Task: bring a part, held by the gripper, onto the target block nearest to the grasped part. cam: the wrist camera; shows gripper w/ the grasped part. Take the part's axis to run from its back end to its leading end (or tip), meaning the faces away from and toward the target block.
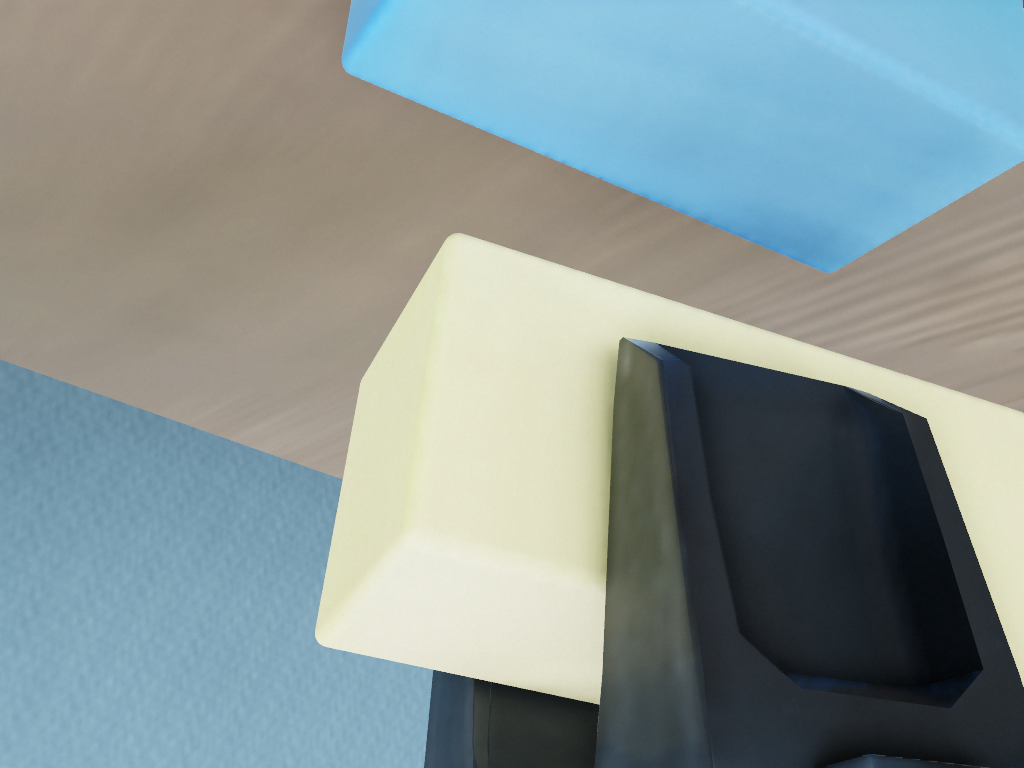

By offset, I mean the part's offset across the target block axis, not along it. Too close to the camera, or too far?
Too far.
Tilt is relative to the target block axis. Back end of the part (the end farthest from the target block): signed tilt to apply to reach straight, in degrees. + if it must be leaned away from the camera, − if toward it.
5°
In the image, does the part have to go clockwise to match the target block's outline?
Yes.
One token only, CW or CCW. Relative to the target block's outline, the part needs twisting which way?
CW
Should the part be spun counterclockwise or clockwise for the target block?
Clockwise
